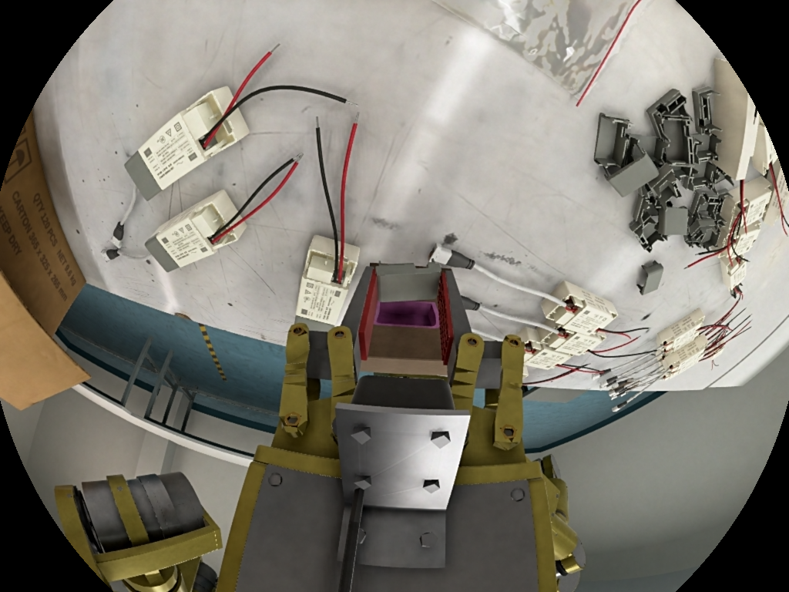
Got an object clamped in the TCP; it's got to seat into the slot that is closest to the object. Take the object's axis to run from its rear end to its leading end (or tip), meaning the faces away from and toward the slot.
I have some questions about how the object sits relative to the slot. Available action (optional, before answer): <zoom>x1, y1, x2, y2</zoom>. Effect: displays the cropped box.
<zoom>350, 230, 460, 340</zoom>
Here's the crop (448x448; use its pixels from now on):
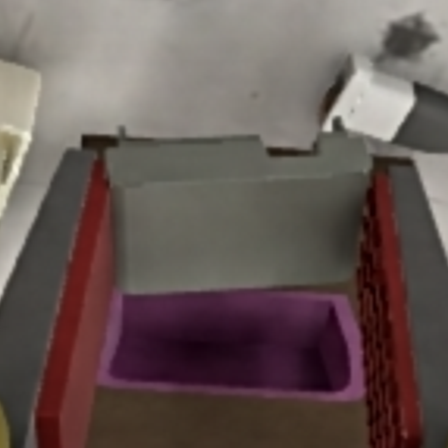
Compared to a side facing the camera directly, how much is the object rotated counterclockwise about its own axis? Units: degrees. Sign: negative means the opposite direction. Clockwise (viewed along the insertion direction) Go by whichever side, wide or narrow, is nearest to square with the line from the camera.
8
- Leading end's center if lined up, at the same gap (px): [243, 253]
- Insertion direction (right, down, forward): [-0.07, 0.67, 0.74]
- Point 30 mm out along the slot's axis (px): [247, 224]
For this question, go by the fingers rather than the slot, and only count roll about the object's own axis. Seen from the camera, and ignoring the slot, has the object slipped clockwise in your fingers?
No
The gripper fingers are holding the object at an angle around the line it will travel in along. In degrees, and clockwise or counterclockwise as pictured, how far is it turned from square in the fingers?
8 degrees, counterclockwise
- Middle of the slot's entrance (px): [228, 338]
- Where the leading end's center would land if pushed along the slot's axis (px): [217, 336]
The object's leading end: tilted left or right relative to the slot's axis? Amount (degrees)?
4 deg right
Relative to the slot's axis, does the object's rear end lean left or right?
Left
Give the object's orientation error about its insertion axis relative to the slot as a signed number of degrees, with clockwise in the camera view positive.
-6°
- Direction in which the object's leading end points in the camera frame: [0.00, 0.66, 0.75]
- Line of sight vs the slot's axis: 39 deg
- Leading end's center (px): [230, 250]
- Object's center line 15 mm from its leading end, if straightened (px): [240, 186]
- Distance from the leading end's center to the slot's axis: 2 mm
